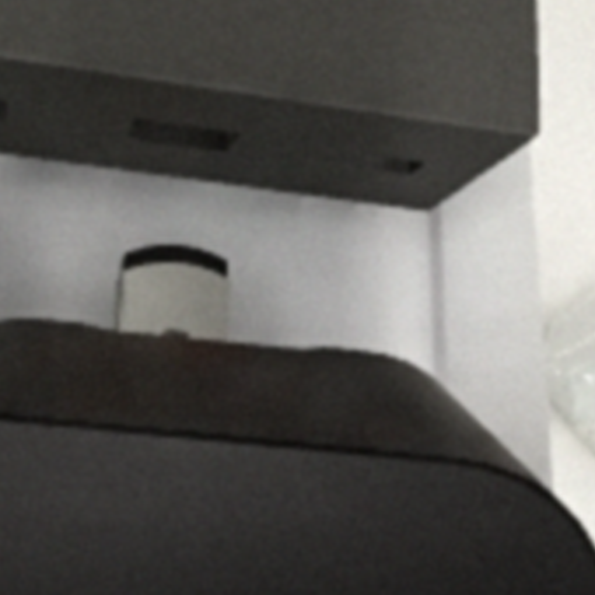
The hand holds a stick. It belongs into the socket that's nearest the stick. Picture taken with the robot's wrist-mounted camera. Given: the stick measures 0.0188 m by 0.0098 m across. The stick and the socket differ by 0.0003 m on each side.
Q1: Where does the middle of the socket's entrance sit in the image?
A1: (182, 135)
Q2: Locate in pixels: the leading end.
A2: (174, 248)
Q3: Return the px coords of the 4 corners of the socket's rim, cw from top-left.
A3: (135, 118), (241, 133), (227, 152), (125, 138)
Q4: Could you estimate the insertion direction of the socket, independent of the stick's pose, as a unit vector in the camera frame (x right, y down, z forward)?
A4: [0.08, -0.95, 0.30]
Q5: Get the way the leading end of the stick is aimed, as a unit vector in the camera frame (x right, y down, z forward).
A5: [0.05, -0.97, 0.24]
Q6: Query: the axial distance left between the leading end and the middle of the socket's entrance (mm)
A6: 22 mm
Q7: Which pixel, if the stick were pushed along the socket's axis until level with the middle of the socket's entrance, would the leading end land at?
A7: (183, 132)
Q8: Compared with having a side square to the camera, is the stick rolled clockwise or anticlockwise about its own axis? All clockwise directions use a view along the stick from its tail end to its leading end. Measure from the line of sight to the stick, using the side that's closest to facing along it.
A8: Clockwise
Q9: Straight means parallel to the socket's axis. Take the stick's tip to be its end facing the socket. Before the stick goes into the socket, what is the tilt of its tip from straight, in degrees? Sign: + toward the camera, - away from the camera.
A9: +4°
